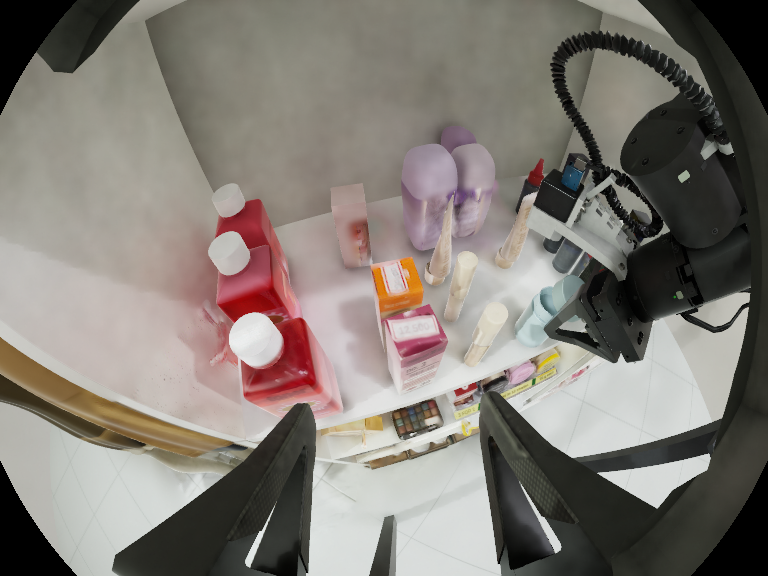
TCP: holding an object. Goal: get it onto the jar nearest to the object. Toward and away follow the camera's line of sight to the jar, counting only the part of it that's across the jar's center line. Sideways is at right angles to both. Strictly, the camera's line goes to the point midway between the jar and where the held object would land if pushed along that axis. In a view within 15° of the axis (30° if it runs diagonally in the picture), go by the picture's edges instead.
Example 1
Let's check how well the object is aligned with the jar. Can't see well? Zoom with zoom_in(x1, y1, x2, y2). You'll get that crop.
zoom_in(500, 260, 600, 360)
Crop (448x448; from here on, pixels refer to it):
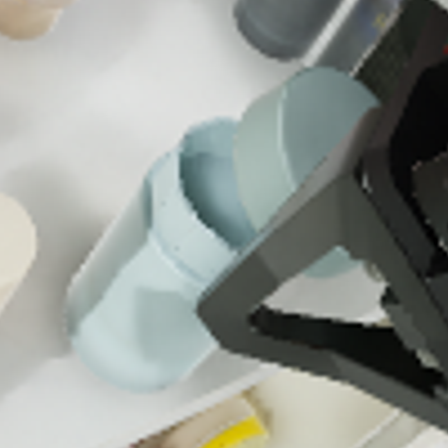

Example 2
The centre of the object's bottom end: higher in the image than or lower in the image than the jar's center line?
lower

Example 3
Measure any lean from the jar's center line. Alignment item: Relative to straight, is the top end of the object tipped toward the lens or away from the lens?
The top end is tipped 3° away from the lens.

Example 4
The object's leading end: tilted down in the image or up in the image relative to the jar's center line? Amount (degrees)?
up, 18 degrees
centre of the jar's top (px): [244, 185]
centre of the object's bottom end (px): [300, 185]
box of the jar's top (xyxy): [173, 117, 312, 257]
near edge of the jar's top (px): [204, 233]
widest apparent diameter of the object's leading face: 197 px
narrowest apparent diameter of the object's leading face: 120 px
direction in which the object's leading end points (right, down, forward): [-0.20, 0.37, 0.91]
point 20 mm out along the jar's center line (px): [283, 133]
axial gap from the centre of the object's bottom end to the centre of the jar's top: 9.7 mm
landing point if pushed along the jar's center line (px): [280, 209]
